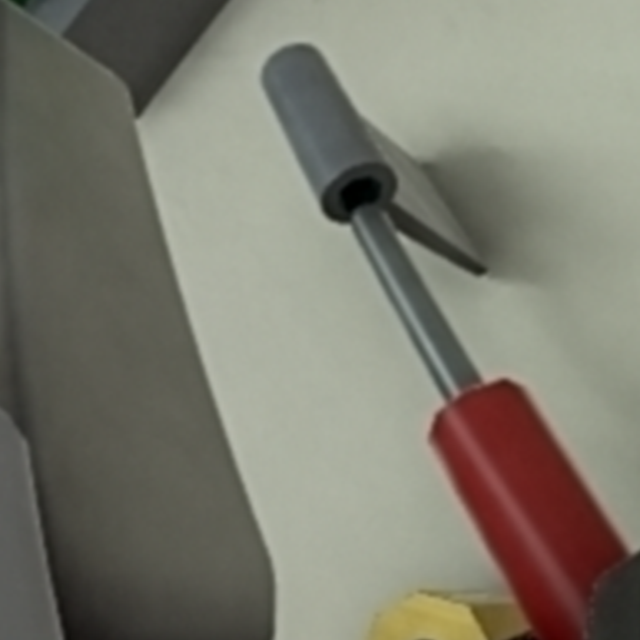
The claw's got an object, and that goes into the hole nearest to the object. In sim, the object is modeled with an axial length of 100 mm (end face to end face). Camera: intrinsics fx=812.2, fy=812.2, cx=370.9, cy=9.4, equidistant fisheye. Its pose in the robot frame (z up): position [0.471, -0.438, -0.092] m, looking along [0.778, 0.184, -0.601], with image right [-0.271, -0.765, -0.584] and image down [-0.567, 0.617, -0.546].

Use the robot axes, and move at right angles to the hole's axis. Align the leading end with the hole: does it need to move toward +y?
no

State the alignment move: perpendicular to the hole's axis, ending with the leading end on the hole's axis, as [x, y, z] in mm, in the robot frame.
[0.3, -2.5, 3.9]

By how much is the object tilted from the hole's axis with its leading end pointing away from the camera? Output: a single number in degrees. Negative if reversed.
0

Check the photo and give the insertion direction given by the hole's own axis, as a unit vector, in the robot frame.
[0.99, 0.13, 0.00]

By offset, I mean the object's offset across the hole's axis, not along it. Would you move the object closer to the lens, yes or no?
Yes

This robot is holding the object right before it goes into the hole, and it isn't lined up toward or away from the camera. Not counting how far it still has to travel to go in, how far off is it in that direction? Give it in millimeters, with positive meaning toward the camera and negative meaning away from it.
-4 mm
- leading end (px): (362, 211)
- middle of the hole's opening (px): (359, 194)
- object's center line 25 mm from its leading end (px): (413, 301)
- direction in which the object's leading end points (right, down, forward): [-0.37, -0.48, 0.80]
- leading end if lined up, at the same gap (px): (360, 195)
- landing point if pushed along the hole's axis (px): (362, 210)
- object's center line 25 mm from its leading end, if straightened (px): (412, 301)
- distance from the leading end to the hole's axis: 5 mm
